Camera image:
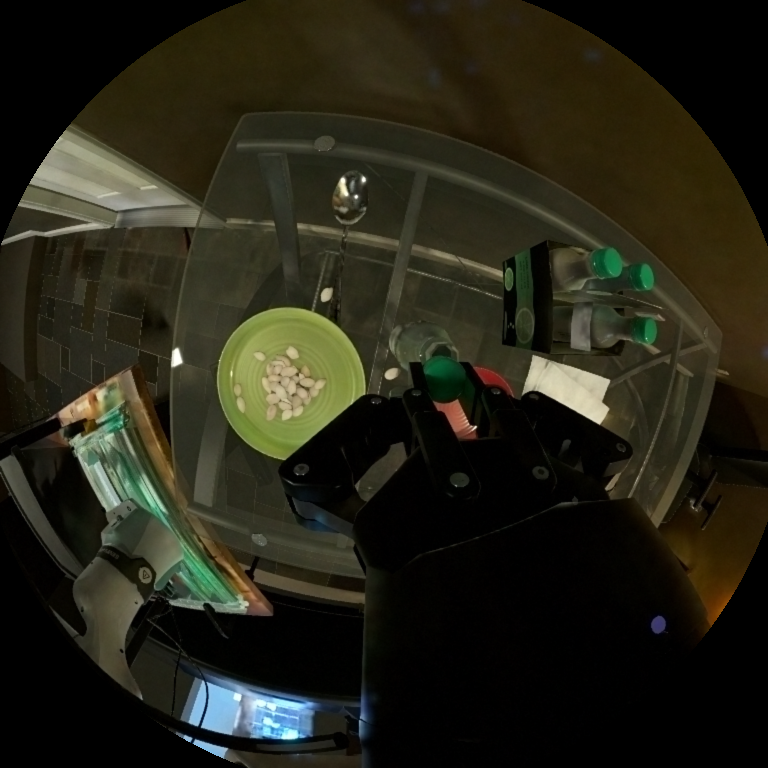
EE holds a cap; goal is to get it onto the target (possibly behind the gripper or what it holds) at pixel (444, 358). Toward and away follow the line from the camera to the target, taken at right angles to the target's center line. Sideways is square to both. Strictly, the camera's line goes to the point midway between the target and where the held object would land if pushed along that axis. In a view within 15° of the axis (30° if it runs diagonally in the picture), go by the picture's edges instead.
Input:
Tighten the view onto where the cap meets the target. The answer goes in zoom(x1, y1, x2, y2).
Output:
zoom(370, 310, 470, 410)
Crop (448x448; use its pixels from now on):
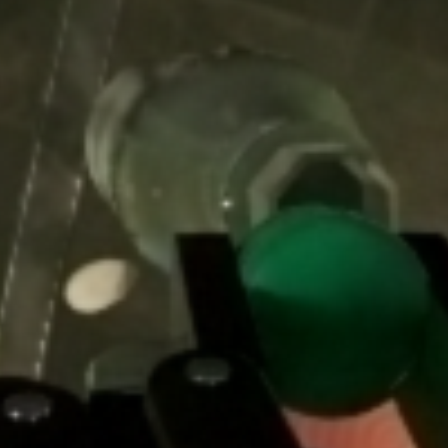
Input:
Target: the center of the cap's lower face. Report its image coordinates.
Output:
(313, 299)
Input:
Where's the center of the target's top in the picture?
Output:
(334, 218)
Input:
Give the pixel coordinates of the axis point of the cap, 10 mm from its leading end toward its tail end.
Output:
(327, 311)
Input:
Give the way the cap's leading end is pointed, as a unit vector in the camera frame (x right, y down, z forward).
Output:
[0.01, -0.18, 0.98]
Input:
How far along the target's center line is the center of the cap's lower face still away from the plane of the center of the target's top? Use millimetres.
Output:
10.0 mm
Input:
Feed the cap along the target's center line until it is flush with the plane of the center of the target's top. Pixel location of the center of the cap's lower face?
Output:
(295, 285)
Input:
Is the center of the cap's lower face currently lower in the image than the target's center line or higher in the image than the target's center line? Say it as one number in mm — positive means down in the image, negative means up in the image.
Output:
11.0
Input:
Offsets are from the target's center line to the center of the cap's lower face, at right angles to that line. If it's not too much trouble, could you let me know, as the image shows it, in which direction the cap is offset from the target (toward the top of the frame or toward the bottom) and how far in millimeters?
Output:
Toward the bottom of the frame, 11.0 mm
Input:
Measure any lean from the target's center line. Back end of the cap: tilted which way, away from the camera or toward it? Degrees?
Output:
Toward the camera, 4.1°
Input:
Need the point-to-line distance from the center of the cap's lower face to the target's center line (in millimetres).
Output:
11.0
